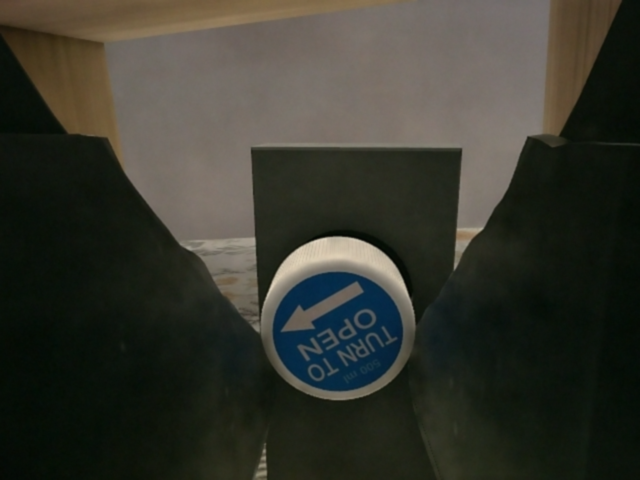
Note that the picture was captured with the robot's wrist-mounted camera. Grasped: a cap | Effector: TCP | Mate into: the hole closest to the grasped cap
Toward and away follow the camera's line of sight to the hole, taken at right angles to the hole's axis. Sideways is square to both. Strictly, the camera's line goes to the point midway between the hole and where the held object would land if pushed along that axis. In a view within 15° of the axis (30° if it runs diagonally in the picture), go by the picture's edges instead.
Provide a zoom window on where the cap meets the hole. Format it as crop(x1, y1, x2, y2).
crop(230, 180, 500, 450)
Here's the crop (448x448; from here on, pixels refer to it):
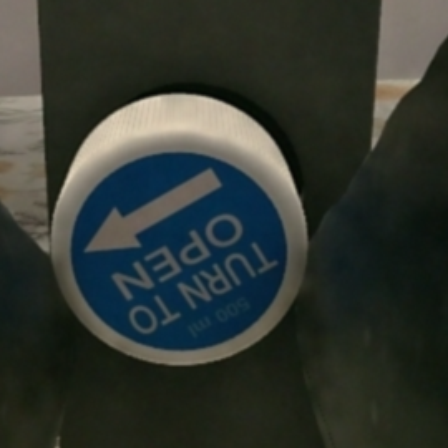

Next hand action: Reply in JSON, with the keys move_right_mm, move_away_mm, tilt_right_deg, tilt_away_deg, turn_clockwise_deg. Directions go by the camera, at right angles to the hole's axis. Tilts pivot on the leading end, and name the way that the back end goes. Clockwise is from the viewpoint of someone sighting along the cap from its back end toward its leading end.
{"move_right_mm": 0.9, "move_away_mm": 1.5, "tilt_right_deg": -9, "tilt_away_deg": 5, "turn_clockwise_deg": 0}
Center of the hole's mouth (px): (193, 187)
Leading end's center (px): (178, 202)
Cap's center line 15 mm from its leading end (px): (178, 252)
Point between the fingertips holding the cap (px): (179, 228)
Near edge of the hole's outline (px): (235, 92)
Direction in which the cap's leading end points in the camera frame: [0.04, -0.25, 0.97]
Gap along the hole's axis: 10.1 mm
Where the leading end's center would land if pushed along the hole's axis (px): (191, 176)
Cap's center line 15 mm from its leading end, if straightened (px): (155, 253)
